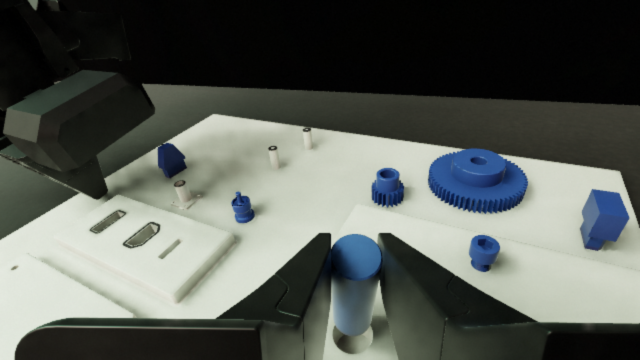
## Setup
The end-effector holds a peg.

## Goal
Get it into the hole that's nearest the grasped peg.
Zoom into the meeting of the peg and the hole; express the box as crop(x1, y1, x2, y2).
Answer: crop(200, 110, 450, 360)
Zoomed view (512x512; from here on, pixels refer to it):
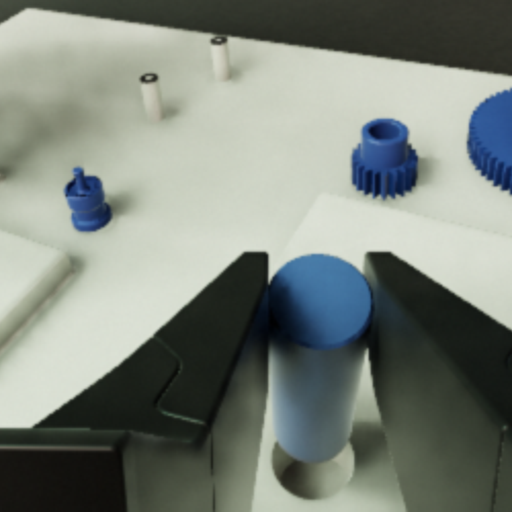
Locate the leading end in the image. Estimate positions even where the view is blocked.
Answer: [311, 422]
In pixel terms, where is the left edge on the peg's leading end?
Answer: [272, 423]
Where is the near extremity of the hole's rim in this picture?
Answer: [315, 499]
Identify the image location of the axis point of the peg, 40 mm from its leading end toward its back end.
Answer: [318, 327]
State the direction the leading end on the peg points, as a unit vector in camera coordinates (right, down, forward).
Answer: [0.05, 0.68, 0.73]
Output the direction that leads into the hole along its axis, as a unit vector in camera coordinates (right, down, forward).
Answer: [0.10, 0.81, 0.57]
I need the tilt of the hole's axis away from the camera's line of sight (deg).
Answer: 30 degrees
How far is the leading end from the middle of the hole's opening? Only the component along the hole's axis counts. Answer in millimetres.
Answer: 10 mm
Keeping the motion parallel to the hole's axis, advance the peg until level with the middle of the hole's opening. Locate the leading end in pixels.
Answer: [313, 451]
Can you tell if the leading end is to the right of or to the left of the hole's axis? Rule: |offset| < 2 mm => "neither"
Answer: neither
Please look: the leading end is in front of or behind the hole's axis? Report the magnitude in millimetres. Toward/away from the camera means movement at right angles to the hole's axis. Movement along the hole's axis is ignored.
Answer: Behind, 1 mm
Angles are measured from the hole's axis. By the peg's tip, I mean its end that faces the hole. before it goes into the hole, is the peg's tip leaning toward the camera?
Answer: no
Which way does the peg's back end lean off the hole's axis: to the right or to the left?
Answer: Right
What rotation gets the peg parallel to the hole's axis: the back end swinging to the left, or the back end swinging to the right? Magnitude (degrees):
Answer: Left, 3 degrees
